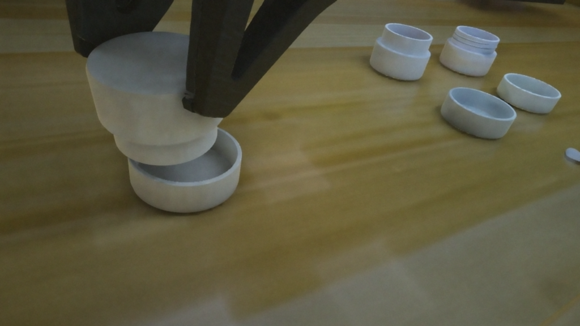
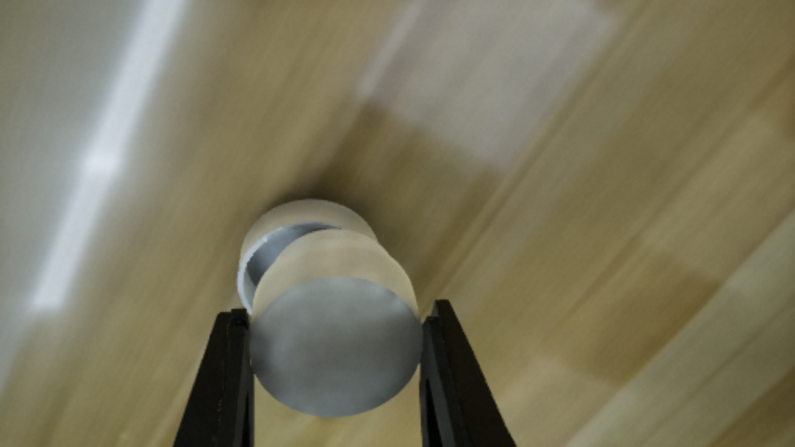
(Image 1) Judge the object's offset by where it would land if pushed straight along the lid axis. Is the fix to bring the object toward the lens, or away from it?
Toward the lens, 1.6 mm.

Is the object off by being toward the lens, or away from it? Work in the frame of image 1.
Away from the lens, 1.6 mm.

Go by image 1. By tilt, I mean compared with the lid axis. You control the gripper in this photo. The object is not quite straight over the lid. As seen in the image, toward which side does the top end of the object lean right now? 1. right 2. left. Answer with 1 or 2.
2

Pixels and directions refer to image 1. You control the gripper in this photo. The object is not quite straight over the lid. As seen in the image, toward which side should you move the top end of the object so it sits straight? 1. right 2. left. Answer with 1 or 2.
1

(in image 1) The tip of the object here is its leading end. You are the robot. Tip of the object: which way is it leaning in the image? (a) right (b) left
a

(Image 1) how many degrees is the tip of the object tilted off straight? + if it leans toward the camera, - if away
-5°

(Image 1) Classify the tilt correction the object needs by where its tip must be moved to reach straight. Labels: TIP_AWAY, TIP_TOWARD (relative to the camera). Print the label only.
TIP_TOWARD

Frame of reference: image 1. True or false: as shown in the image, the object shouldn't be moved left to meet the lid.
True

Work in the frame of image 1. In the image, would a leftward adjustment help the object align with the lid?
No

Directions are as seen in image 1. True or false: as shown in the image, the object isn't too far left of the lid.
False
